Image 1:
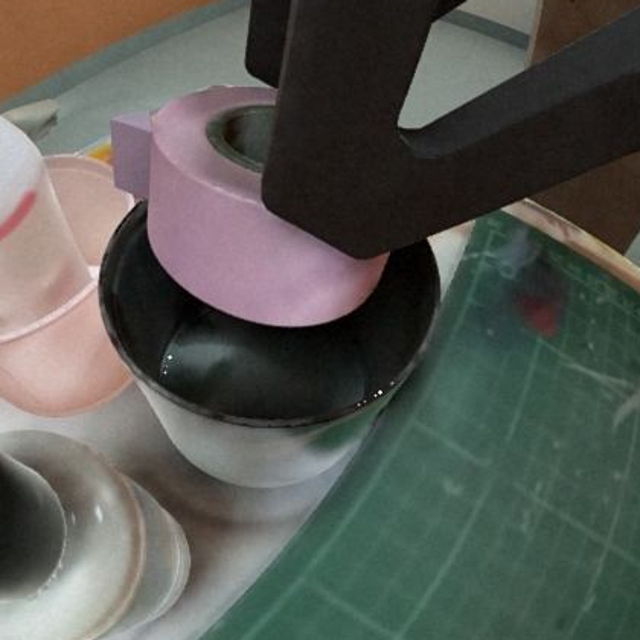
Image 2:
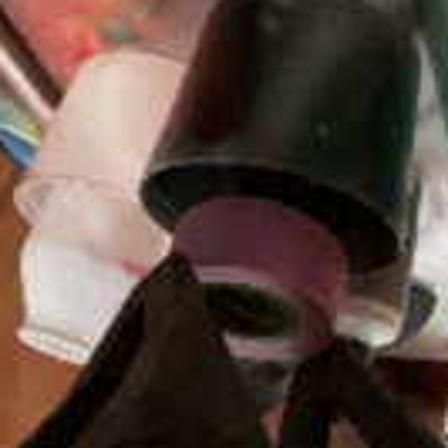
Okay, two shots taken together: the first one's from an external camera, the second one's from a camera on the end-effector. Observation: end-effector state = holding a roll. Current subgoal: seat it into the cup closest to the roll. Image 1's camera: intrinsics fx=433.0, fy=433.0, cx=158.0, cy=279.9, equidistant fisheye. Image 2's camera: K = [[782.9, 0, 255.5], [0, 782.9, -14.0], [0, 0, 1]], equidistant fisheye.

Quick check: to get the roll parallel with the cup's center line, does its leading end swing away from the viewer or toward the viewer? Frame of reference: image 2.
Toward
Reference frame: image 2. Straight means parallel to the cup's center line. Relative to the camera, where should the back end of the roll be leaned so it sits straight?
Away from the camera
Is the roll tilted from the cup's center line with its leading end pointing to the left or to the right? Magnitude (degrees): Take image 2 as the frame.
1° right
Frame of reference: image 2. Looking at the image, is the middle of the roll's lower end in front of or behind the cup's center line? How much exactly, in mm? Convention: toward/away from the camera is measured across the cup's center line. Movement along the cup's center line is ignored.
0.3 mm behind
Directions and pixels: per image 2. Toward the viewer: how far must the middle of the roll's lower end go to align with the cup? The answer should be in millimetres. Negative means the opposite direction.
0.3
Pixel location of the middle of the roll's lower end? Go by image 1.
(269, 232)
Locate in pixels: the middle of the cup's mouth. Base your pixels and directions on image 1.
(270, 255)
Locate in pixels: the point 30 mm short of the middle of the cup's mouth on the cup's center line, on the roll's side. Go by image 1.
(269, 108)
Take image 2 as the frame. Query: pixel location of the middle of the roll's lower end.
(261, 252)
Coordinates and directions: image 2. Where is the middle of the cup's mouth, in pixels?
(267, 228)
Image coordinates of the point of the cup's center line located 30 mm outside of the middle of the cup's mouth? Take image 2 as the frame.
(237, 345)
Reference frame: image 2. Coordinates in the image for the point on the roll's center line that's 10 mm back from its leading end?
(251, 286)
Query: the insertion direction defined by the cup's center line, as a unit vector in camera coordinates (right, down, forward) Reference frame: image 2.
[0.23, -0.74, 0.64]
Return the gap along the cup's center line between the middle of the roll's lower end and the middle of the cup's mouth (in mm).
6.1
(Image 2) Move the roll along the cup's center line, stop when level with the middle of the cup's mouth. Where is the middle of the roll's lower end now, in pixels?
(267, 229)
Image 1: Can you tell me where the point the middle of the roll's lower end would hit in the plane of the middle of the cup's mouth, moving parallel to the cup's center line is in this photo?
(269, 256)
